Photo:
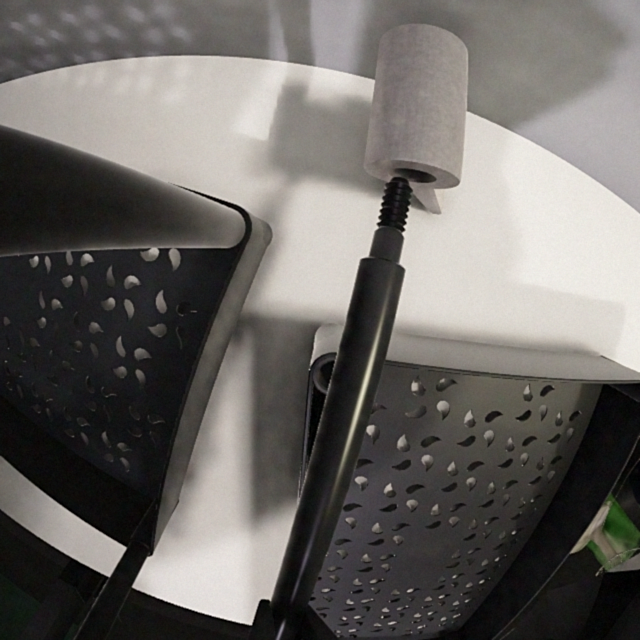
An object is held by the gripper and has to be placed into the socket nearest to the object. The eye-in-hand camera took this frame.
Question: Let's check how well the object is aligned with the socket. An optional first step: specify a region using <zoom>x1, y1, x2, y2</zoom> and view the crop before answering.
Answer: <zoom>310, 120, 520, 330</zoom>
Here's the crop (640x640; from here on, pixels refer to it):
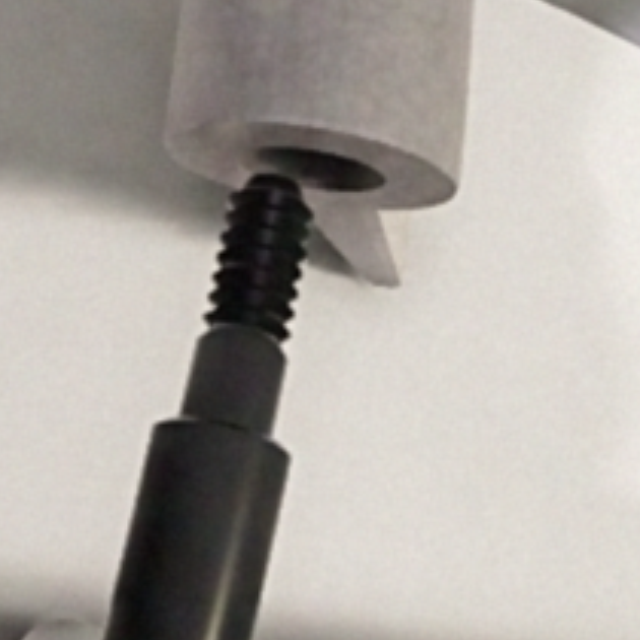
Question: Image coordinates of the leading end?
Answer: (274, 186)
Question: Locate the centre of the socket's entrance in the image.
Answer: (311, 170)
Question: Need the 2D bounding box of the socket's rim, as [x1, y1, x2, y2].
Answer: [236, 146, 386, 192]
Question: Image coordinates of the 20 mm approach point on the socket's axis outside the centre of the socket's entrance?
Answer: (283, 373)
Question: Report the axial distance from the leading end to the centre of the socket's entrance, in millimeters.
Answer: 2.7 mm
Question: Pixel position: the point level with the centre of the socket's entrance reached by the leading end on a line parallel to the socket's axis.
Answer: (278, 159)
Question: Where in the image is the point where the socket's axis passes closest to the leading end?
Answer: (307, 197)
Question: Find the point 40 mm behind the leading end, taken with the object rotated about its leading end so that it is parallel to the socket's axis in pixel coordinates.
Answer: (209, 605)
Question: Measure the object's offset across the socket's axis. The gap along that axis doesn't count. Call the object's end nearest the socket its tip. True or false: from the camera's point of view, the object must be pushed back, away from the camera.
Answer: True
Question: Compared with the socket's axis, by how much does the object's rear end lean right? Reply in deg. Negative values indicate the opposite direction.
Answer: -3
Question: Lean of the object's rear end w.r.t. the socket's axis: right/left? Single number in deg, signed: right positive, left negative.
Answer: -3
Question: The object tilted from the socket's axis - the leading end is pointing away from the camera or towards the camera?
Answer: away
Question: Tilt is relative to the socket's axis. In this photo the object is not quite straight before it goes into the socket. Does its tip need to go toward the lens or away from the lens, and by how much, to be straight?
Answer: Toward the lens, 14°
